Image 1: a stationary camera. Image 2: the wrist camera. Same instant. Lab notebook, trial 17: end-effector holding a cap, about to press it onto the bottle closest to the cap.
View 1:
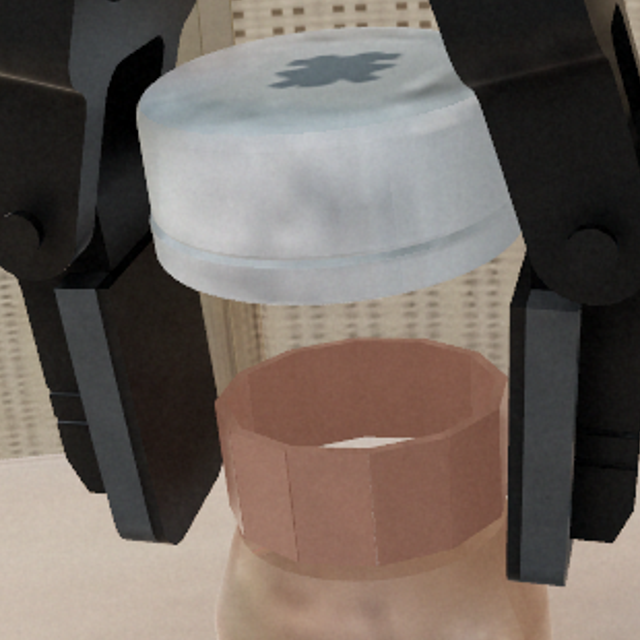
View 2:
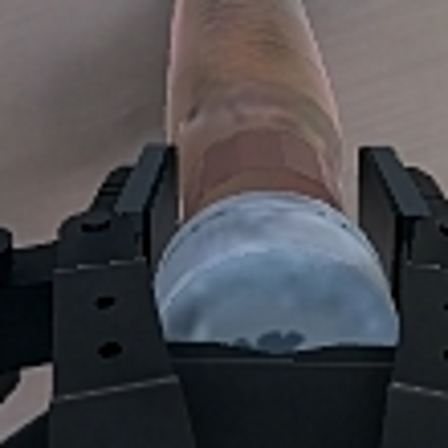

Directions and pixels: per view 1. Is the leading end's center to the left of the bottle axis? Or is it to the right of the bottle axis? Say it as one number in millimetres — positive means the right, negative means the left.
-1.0
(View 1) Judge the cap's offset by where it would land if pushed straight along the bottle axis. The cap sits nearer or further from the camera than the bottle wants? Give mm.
Nearer, 3.0 mm.
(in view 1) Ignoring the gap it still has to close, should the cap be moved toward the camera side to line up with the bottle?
No
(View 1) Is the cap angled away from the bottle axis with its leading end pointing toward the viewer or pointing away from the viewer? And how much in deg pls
7.9° away
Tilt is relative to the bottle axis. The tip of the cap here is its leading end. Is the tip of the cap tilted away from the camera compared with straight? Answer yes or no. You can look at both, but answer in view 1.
yes
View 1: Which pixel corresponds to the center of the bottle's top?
[360, 387]
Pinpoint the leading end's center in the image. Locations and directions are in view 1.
[340, 220]
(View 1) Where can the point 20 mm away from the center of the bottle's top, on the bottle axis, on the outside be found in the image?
[349, 225]
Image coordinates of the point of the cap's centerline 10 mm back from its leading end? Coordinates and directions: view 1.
[331, 135]
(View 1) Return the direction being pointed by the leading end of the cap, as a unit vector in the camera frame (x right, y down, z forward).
[0.09, 0.78, 0.62]
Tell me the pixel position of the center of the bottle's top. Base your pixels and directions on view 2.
[264, 239]
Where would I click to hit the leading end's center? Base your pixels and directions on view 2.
[269, 300]
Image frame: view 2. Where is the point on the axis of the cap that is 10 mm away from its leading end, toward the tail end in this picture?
[272, 336]
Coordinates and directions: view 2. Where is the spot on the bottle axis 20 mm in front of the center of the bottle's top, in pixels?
[268, 309]
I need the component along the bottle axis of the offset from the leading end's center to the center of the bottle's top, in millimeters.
21.5
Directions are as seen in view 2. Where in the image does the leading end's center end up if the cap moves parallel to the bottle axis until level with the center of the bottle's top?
[264, 225]
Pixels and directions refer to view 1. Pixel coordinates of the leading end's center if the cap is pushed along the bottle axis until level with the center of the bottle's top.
[353, 398]
